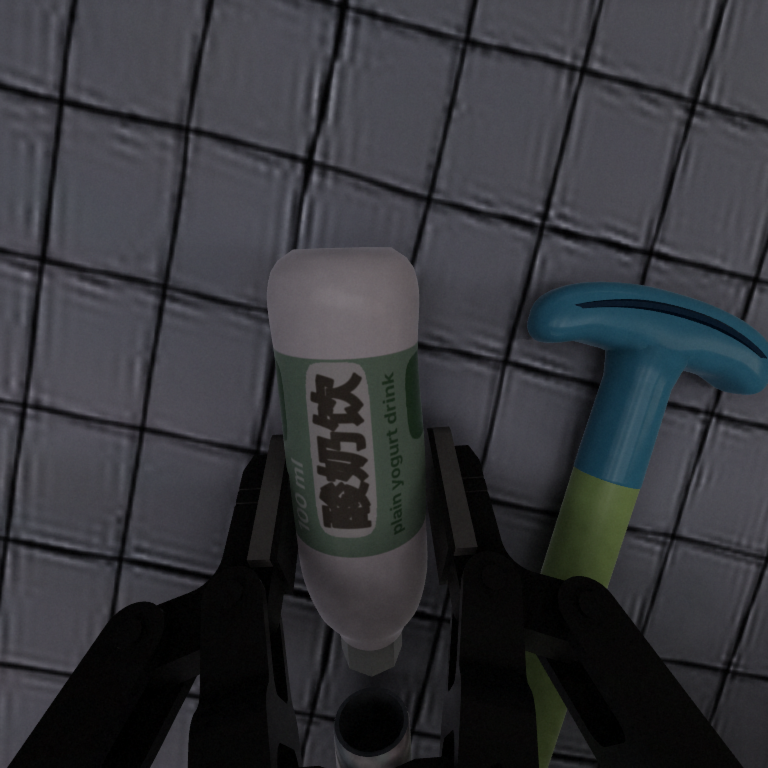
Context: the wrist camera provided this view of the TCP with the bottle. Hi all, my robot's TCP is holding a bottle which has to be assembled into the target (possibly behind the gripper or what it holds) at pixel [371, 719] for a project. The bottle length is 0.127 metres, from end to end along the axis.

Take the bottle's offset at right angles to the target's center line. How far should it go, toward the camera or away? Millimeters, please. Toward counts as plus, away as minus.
+4 mm

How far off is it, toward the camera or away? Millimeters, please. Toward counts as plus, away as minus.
-4 mm

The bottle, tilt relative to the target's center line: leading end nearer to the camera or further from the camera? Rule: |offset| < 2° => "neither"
further

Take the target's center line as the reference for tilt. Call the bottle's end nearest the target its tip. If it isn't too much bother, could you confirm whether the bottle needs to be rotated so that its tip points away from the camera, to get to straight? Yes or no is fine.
No

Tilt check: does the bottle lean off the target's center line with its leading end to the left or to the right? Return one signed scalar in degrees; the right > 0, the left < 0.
-0.5
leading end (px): [372, 646]
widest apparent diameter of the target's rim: 66 px
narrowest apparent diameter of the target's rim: 59 px
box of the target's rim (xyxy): [339, 691, 403, 752]
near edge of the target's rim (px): [374, 752]
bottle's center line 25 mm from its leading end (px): [368, 588]
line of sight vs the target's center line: 44.1°
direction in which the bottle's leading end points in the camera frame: [0.04, 0.95, 0.32]
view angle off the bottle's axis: 38.7°
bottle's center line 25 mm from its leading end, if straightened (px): [366, 576]
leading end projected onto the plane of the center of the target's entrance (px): [377, 706]
